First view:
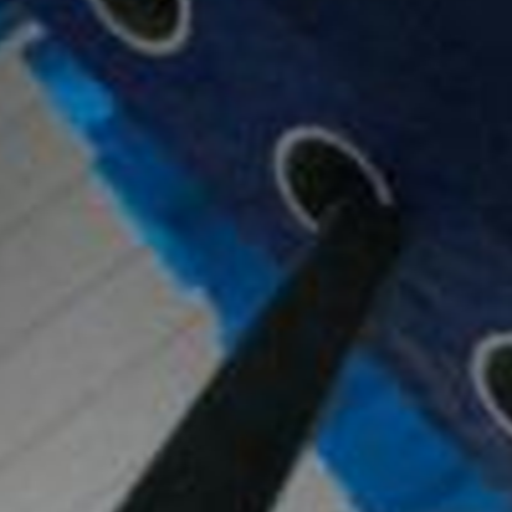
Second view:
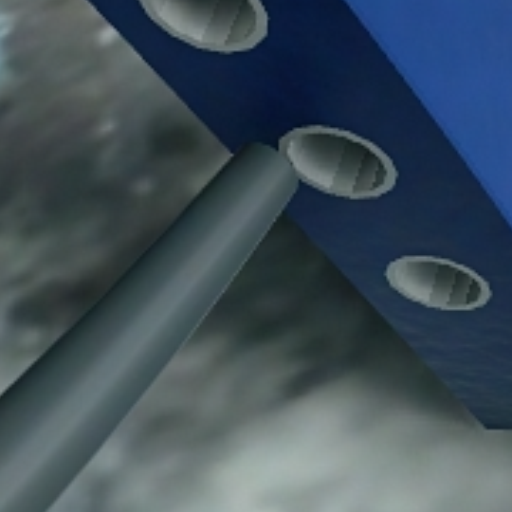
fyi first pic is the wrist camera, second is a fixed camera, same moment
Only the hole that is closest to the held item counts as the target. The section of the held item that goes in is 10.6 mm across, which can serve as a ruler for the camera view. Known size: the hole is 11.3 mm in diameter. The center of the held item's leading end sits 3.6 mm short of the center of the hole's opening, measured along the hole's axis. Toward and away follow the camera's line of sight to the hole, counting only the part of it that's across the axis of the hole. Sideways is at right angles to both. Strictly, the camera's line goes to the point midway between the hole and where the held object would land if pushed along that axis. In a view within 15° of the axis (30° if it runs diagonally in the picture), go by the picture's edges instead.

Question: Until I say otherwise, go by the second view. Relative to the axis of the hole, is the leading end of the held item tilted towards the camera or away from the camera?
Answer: away

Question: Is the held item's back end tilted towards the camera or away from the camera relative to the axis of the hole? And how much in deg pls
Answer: towards, 3.2°
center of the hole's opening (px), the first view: (332, 190)
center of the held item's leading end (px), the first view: (368, 227)
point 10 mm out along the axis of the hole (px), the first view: (264, 250)
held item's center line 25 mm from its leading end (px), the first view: (254, 416)
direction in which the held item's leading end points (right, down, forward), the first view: [0.43, -0.66, 0.61]
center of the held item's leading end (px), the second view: (268, 167)
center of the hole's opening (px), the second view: (336, 163)
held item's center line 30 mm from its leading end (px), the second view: (89, 380)
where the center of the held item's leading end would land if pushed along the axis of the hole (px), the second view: (279, 140)
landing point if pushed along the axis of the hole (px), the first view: (392, 205)

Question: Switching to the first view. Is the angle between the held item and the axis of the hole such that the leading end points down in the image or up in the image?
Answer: up

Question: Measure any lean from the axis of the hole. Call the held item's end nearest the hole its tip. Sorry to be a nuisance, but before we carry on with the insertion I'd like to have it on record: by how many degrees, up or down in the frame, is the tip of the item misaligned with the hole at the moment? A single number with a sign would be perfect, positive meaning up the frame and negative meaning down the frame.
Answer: +11.3°

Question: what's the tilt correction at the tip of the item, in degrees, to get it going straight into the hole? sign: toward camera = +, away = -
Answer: +9.2°

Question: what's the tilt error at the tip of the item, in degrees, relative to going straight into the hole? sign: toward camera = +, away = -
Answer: -9.2°
